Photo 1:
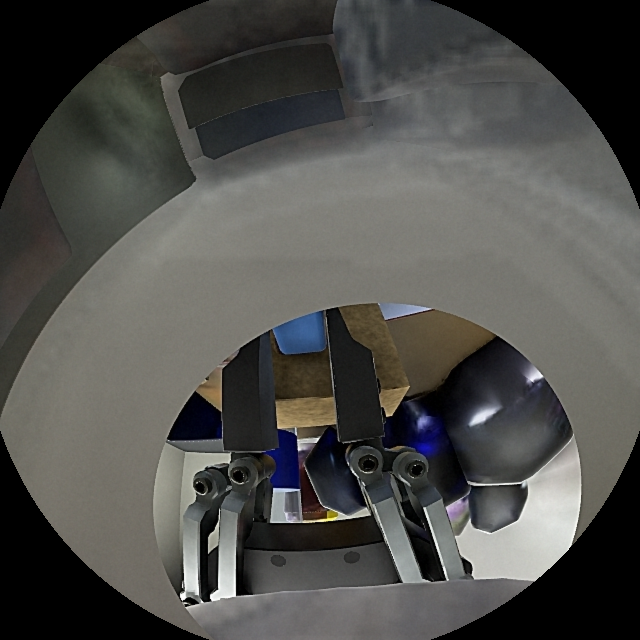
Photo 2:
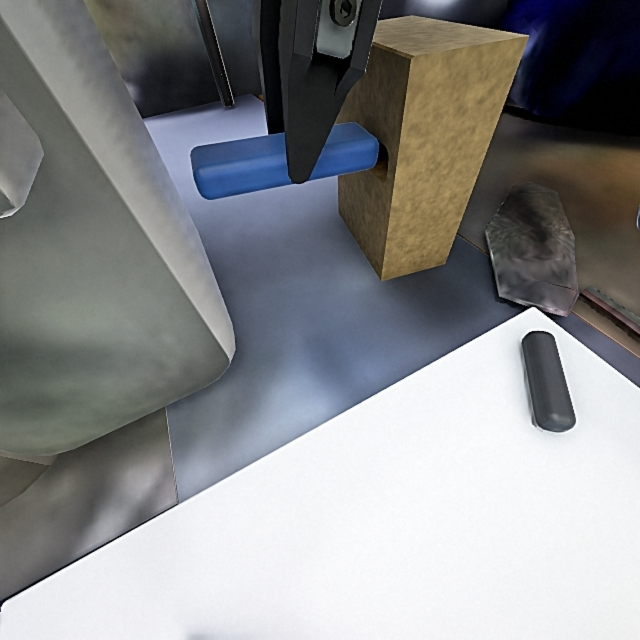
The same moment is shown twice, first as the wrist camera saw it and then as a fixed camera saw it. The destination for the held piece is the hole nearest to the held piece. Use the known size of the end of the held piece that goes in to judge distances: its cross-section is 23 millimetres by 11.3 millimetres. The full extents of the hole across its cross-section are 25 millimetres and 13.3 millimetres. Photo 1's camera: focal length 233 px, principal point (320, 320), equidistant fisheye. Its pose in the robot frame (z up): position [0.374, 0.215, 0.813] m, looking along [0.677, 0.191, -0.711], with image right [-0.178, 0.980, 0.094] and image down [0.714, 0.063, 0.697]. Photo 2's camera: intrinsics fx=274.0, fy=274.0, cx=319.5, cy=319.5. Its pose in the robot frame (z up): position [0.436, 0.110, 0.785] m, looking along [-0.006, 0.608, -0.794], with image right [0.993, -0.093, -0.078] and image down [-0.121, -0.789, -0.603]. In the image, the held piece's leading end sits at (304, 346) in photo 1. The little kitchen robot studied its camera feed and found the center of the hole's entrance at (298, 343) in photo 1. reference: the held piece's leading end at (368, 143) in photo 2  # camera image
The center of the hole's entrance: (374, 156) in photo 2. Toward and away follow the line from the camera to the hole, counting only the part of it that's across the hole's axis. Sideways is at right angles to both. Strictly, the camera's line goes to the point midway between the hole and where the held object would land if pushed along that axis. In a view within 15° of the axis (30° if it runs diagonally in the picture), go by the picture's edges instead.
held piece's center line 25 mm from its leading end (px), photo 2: (309, 154)
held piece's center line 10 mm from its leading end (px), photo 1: (301, 334)
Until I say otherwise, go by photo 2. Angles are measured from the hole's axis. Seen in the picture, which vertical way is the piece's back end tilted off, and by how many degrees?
Up, 1.6°
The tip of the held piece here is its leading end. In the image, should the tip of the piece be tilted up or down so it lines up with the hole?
up
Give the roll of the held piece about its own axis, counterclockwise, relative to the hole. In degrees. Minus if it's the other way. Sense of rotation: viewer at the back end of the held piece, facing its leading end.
-1.1
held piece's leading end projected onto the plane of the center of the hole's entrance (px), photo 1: (304, 348)
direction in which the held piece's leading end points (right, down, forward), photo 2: [0.94, -0.29, 0.20]
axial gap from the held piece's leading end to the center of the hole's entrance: 1.6 mm
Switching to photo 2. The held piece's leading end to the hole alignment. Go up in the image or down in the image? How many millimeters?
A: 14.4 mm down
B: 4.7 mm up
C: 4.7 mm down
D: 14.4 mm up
C
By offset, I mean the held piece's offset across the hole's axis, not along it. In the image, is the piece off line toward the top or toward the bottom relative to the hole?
Toward the top
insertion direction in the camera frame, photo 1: [0.01, 0.71, 0.70]
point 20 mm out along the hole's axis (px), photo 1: (294, 314)
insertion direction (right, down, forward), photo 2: [0.96, -0.27, 0.11]
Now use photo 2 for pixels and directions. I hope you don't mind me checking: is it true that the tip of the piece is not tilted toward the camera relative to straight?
Yes
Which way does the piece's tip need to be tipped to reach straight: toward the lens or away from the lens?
Toward the lens, by 5.1°.
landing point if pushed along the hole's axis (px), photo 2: (372, 143)
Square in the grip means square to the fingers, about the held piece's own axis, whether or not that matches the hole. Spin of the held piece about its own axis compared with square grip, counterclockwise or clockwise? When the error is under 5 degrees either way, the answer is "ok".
ok
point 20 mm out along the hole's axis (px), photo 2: (327, 166)
